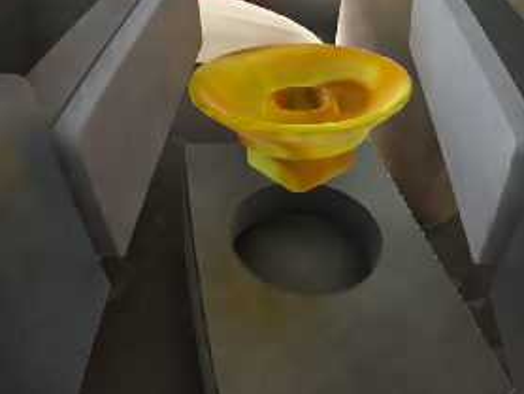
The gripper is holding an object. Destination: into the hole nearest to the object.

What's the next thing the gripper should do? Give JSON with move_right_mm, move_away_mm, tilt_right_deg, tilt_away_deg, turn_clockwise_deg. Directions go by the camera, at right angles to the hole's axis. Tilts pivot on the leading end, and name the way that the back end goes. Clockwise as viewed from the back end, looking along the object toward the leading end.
{"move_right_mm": 3.4, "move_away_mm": -3.4, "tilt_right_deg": 9, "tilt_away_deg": -7, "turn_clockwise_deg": 0}
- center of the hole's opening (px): (307, 232)
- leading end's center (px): (300, 163)
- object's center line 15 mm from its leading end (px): (300, 87)
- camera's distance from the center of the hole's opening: 9.9 cm
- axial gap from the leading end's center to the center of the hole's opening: 14 mm
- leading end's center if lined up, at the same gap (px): (317, 179)
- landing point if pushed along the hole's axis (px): (291, 217)
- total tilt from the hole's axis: 11°
